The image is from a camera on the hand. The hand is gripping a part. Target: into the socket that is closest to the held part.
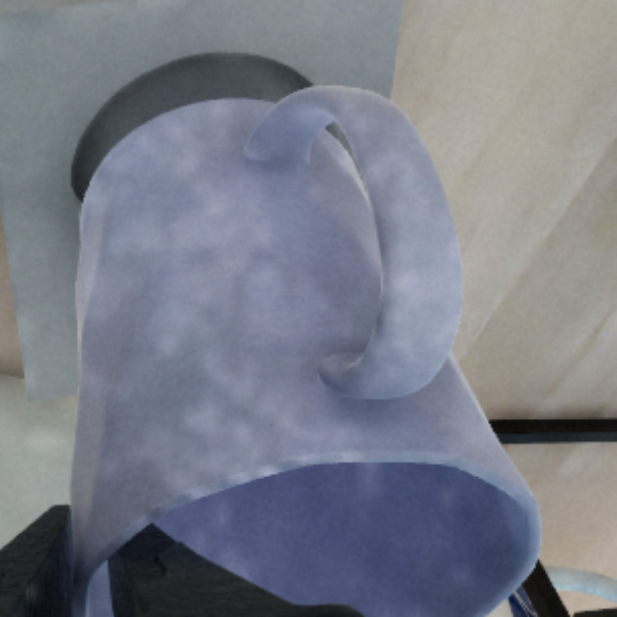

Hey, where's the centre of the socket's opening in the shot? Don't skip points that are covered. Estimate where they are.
(207, 172)
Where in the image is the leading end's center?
(218, 204)
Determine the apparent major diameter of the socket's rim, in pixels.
274 px
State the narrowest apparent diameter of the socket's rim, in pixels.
214 px
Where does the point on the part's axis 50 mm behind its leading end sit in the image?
(255, 363)
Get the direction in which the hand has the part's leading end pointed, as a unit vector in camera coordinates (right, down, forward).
[-0.12, -0.64, 0.76]
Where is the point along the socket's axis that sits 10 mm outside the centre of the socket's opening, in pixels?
(215, 194)
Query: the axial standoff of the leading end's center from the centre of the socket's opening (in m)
0.0128 m
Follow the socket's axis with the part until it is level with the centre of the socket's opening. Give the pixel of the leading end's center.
(206, 174)
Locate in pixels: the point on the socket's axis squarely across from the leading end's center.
(218, 201)
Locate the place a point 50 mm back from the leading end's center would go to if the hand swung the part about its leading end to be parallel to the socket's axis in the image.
(273, 347)
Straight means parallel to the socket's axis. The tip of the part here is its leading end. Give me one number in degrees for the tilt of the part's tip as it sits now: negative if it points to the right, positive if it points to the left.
-6°
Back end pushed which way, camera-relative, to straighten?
Toward the camera.
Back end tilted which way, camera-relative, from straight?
Away from the camera.
